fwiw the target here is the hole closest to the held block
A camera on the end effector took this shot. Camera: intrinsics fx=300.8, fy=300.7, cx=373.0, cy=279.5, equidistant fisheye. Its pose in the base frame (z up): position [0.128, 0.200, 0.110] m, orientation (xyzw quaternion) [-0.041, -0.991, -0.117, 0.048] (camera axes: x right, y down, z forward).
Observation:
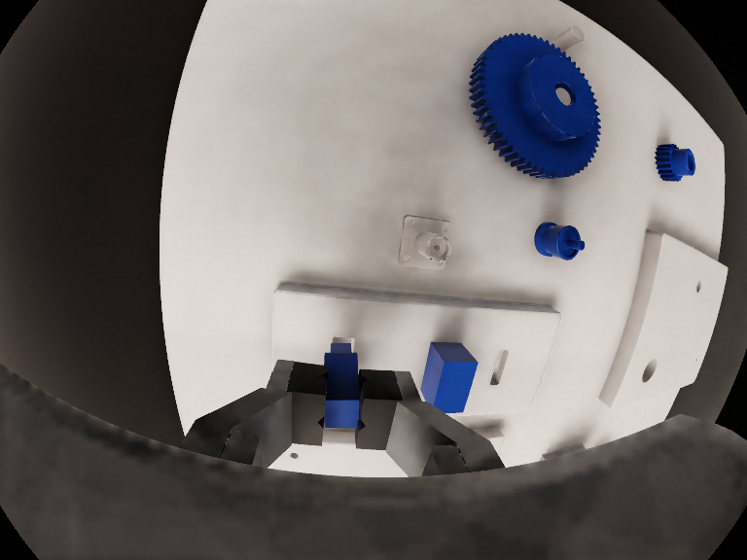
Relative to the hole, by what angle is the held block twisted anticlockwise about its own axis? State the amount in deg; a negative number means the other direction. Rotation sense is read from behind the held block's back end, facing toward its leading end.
5
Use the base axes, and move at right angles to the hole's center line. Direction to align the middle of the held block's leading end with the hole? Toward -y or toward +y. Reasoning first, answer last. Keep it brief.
Move to the right ≈ 0.0 mm, along [-1.00, 0.10, 0.00]
Move away from the viewer ≈ 1.6 mm, along [0.10, 1.00, 0.00]
y: 0.0 × 0.1 + 1.6 × 1.0 = 1.6 mm
=> +y
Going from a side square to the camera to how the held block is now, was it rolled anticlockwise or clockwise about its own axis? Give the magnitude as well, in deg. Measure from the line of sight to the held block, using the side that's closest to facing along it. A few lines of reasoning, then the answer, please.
Across its leading end, its midline runs from [331, 367] to [351, 366]
Square to the camera, that would run from [331, 366] to [351, 367]
So it's rolled about 1° anticlockwise
=> 1° anticlockwise
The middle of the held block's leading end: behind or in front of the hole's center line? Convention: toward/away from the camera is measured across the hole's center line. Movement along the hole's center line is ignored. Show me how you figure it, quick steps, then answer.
Leading end at [341, 367], hole at [341, 362]
Gap along the axis ≈ 6.3 mm
Pushed straight in, it lands at [341, 358]
Its miss has a component of 3.9 px toward the viewer
Scale that way ≈ 2.43 px/mm
Offset = 3.9 / 2.43 = 1.6 mm
=> in front
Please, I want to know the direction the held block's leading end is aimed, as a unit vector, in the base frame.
[-0.01, 0.00, -1.00]
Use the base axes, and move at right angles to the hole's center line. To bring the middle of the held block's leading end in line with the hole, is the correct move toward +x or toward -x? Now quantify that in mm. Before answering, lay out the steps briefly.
Move to the right ≈ 0.0 mm, along [-1.00, 0.10, 0.00]
Move away from the viewer ≈ 1.6 mm, along [0.10, 1.00, 0.00]
x: 0.0 × -1.0 + 1.6 × 0.1 = 0.2 mm
=> 0.2 mm +x
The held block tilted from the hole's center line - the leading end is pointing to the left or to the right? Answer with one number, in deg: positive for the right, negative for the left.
0
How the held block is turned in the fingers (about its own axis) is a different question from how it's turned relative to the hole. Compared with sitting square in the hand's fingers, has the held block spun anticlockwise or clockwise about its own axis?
anticlockwise
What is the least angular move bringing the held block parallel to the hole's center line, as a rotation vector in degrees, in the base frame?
[0, 0, 0]
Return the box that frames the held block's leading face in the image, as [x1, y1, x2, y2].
[330, 342, 351, 389]
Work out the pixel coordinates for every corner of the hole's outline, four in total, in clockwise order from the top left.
[332, 336], [354, 338], [349, 385], [329, 383]
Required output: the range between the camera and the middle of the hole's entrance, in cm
10.9 cm
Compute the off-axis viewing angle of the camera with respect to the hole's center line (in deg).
29
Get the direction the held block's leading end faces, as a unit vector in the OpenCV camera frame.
[-0.10, -0.23, 0.97]
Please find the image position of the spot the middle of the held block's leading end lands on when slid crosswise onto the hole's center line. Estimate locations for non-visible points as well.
[341, 371]
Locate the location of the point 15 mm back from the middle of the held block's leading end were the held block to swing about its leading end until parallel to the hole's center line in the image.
[341, 391]
